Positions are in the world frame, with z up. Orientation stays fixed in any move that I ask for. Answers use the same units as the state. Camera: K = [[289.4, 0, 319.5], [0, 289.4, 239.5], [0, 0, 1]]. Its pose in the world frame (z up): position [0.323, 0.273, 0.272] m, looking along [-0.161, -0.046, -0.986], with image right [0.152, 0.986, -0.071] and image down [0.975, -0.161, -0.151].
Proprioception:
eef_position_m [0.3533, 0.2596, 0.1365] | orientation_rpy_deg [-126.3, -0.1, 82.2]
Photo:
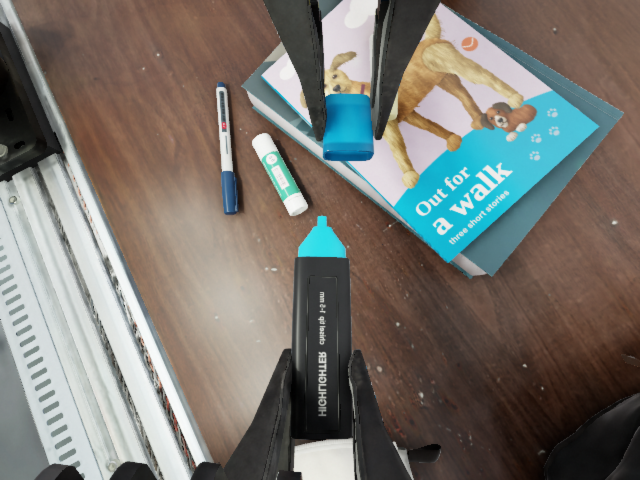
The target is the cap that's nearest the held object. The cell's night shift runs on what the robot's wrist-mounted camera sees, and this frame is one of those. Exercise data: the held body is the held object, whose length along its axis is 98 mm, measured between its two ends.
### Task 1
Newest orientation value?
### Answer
[-126.3, -0.1, 82.2]

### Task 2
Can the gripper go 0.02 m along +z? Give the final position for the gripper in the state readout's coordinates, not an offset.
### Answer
[0.3533, 0.2596, 0.1565]
